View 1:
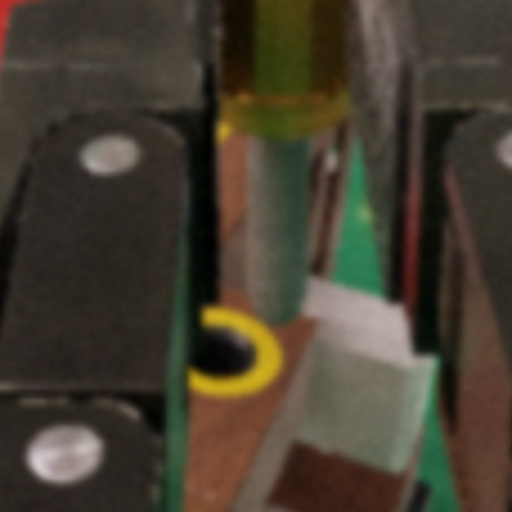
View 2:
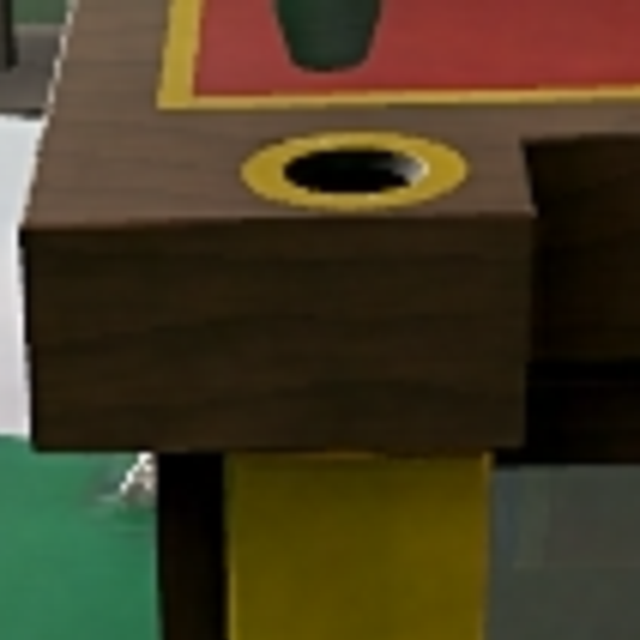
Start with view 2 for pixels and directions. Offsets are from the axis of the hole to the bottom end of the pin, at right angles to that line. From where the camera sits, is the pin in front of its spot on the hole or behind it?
in front
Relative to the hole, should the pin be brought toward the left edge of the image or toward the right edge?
It should be brought toward the right edge.
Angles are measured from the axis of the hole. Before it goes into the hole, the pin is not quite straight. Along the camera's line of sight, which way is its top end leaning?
Away from the camera
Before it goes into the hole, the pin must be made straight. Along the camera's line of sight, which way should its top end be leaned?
Toward the camera
